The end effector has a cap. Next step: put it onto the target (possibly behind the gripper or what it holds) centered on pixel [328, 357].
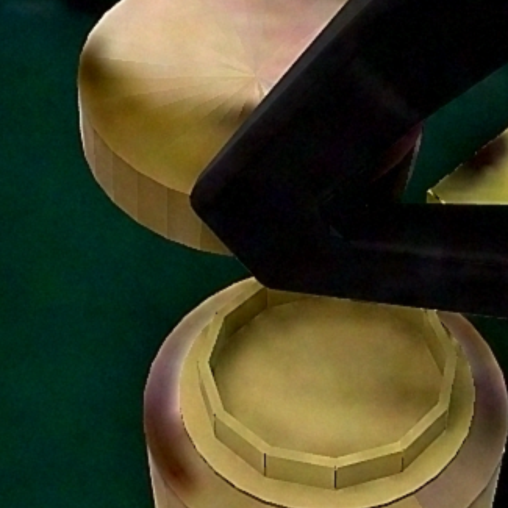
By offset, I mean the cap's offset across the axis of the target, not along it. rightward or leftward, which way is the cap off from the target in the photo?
leftward
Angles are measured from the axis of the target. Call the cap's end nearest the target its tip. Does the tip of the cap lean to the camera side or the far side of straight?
It leans to the far side, by 5°.
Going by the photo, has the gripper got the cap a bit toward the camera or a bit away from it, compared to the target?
A bit away from the camera, 10.2 mm.
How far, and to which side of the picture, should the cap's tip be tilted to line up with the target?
5° to the right
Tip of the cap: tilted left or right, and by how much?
Left by 5°
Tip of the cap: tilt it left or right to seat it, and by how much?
Right by 5°
